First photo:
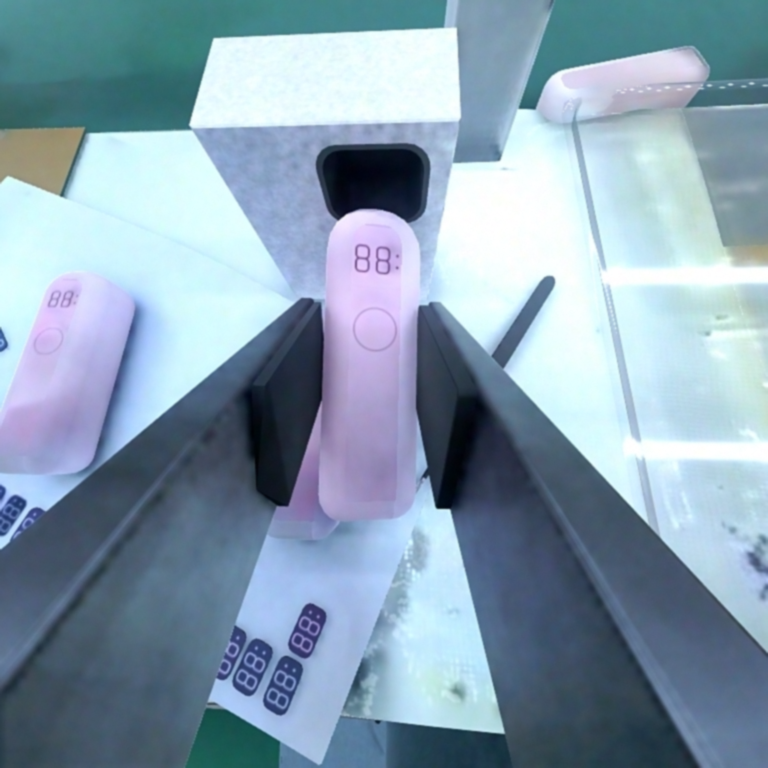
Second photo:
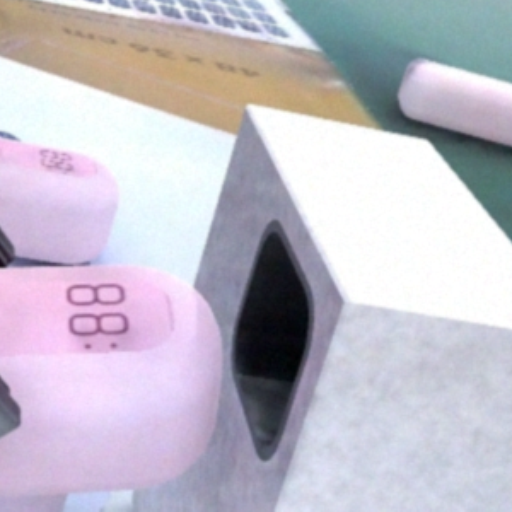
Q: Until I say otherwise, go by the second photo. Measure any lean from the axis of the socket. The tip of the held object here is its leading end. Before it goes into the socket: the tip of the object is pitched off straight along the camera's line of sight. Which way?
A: Toward the lens

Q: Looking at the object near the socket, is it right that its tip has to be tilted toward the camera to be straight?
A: No

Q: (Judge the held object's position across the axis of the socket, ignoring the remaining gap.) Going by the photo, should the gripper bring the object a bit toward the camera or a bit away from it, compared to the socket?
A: A bit toward the camera, 4.4 mm.

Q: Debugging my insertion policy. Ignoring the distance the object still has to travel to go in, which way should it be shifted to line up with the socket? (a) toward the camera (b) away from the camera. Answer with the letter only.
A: a

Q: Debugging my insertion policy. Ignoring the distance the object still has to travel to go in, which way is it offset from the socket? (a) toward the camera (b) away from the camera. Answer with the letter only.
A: b

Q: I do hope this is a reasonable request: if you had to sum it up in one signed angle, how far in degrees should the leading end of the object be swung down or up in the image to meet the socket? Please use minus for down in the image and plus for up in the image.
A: -10.6°

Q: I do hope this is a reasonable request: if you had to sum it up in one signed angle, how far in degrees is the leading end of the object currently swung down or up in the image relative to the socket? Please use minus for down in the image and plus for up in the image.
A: +10.6°

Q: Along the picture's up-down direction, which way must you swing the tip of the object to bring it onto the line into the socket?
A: Downward

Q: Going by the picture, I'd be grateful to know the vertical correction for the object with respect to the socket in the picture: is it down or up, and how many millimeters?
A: Up, 6.3 mm
